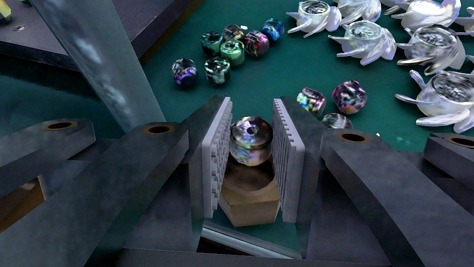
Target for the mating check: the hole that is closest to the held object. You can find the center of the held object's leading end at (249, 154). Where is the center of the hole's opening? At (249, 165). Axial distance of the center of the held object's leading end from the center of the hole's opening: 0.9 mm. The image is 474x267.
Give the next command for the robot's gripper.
Swing the held object's top 4° to the left and 6° nearer to the camera, pivoting on its bottom. Shift the held object 5 mm nearer to the camera. Then slide it straight in.
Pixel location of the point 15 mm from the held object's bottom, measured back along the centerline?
(251, 133)
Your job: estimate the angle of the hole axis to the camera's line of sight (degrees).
29°
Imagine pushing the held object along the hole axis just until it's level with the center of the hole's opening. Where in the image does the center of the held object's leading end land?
(250, 155)
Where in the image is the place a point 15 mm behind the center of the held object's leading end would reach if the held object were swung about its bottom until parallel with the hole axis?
(249, 136)
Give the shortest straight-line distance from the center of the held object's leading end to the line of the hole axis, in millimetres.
5 mm
